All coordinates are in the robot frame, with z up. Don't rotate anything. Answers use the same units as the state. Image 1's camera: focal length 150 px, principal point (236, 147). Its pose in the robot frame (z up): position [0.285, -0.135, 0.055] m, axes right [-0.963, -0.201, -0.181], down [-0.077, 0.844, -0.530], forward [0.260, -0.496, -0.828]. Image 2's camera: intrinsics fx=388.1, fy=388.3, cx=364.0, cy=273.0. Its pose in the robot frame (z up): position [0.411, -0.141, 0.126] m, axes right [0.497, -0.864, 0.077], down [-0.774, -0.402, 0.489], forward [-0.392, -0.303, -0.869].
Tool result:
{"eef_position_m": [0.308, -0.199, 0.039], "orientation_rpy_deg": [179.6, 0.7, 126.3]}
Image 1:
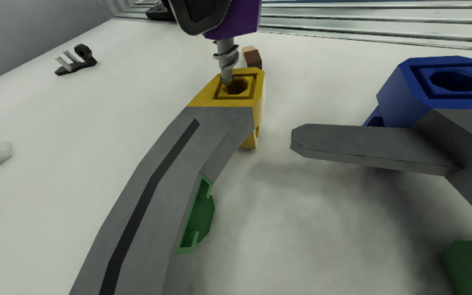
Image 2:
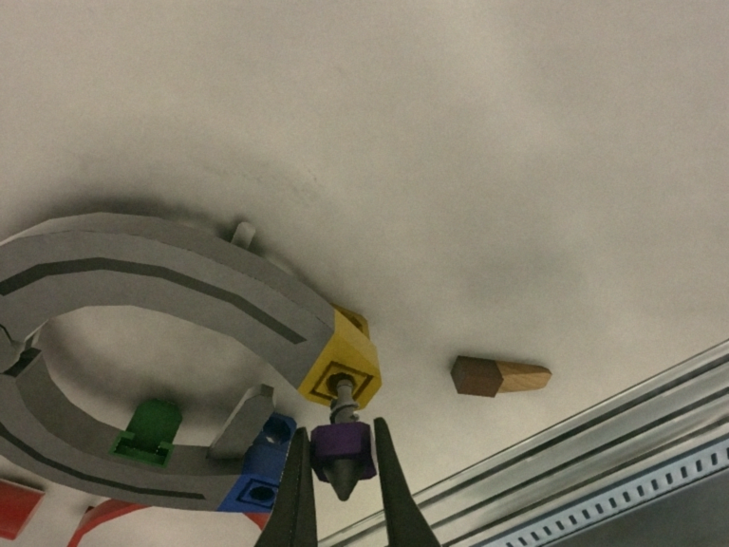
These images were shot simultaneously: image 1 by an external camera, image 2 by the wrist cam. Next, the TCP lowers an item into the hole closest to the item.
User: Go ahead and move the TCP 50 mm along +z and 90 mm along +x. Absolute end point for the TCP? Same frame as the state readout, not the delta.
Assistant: [0.398, -0.199, 0.089]

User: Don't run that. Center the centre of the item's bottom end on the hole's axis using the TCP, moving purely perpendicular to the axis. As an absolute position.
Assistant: [0.304, -0.199, 0.039]
